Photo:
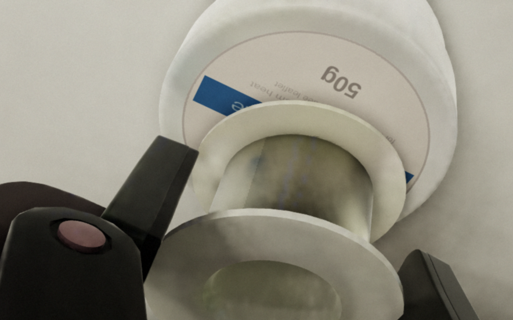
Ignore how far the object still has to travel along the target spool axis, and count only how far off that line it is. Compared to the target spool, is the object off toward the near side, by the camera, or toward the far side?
Toward the far side, 9.9 mm.
